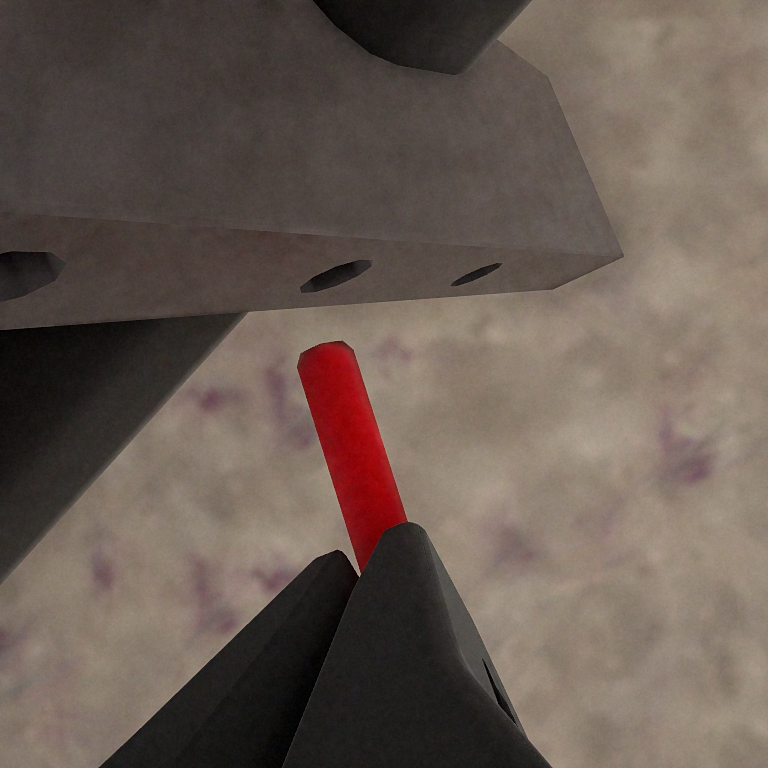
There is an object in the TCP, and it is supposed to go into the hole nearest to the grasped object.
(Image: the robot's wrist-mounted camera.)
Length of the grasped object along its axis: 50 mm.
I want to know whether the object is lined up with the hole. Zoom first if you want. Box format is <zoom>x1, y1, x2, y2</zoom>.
<zoom>110, 190, 480, 560</zoom>
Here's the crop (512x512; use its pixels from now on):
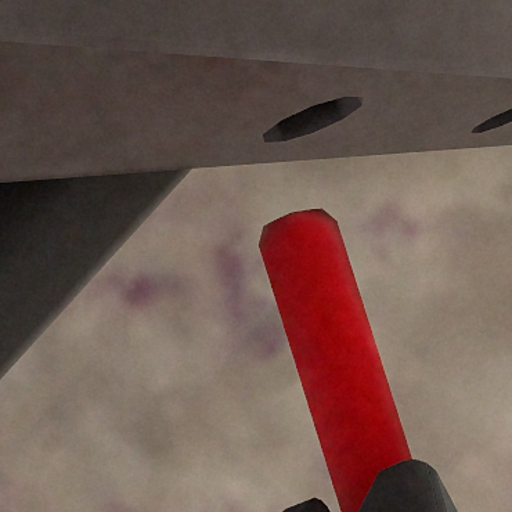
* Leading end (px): (291, 212)
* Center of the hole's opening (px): (313, 119)
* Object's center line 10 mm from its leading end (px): (331, 341)
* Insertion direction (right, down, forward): [-0.37, -0.93, 0.07]
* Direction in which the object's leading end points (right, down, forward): [-0.30, -0.95, 0.07]
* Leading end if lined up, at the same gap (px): (348, 207)
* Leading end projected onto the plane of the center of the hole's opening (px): (252, 114)
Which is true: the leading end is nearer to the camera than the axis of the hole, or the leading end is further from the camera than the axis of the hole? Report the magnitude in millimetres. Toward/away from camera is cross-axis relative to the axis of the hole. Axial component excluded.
Nearer, 9 mm
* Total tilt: 4°
